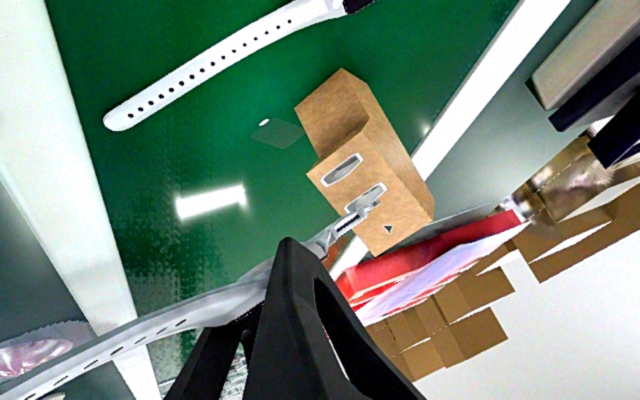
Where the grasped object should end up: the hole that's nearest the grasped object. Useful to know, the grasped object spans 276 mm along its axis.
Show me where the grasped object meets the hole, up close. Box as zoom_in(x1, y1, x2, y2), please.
zoom_in(260, 160, 430, 330)
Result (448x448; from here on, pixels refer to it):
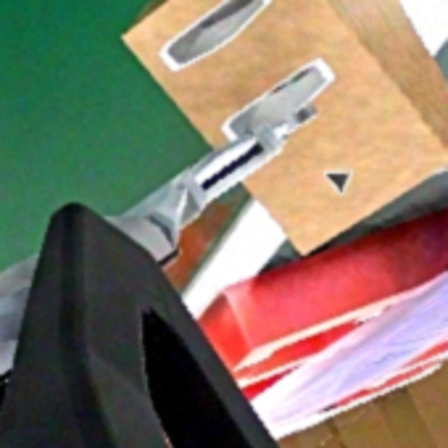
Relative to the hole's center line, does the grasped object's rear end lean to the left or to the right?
Left
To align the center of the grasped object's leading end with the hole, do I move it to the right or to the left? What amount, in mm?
Left, 2.3 mm
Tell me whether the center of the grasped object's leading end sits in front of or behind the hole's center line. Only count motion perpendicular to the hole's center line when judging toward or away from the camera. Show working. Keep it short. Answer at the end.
Leading end at x=277, y=136, hole at x=278, y=105
Gap along the axis ≈ 9.9 mm
Pushed straight in, it lands at x=285, y=118
Its miss has a component of 9.7 px away from the viewer
Scale that way ≈ 4.36 px/mm
Offset = 9.7 / 4.36 = 2.2 mm
Answer: Behind
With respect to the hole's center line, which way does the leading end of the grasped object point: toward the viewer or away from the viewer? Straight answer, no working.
Away
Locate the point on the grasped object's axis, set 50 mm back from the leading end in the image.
x=207, y=177
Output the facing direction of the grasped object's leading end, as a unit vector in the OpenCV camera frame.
[0.32, -0.12, 0.94]
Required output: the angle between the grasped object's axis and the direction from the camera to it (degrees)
16°
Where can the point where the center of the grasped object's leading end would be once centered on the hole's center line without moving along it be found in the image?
x=270, y=122
